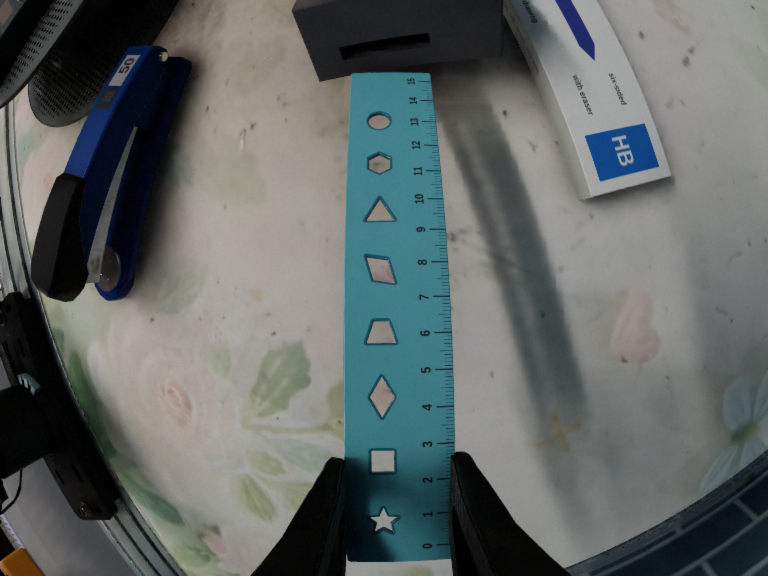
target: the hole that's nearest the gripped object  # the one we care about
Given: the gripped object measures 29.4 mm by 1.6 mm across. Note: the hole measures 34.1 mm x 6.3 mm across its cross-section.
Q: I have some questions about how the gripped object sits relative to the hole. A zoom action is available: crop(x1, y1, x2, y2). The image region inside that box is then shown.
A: crop(200, 0, 600, 400)
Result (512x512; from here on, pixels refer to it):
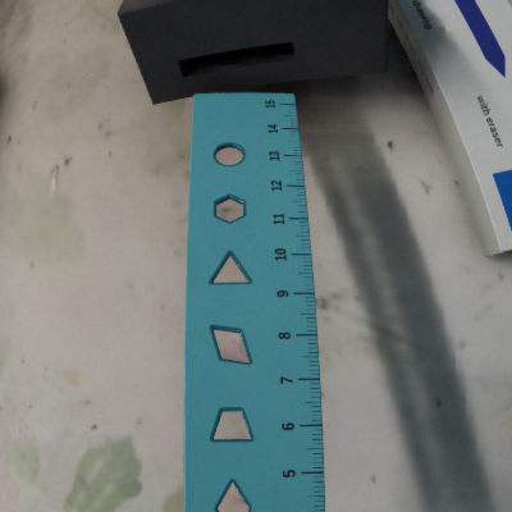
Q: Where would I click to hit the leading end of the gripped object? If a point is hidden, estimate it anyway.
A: (244, 94)
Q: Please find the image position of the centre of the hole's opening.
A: (236, 58)
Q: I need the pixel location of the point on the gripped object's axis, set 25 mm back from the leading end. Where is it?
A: (246, 157)
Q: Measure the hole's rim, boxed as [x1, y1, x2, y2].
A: [177, 41, 296, 77]
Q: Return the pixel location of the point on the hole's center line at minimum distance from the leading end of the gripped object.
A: (237, 71)
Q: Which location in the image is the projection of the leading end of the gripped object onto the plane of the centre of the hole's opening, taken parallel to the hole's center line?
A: (243, 81)
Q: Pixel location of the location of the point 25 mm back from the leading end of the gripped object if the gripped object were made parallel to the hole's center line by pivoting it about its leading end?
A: (247, 145)
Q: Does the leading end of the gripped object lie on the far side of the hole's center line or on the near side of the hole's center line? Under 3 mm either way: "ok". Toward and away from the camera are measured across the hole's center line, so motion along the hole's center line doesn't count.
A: far side
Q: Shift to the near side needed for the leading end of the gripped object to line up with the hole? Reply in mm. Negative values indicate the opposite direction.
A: 8
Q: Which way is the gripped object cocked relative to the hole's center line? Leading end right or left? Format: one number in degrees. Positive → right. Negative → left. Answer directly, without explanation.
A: 1
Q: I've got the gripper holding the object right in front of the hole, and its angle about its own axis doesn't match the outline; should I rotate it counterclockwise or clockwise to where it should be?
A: Rotate it 11° counterclockwise.
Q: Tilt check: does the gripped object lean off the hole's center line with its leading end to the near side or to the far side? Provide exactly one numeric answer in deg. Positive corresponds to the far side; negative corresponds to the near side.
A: -10
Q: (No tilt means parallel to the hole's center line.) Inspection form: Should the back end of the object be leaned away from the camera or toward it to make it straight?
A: The back end should be leaned 10° toward the camera.
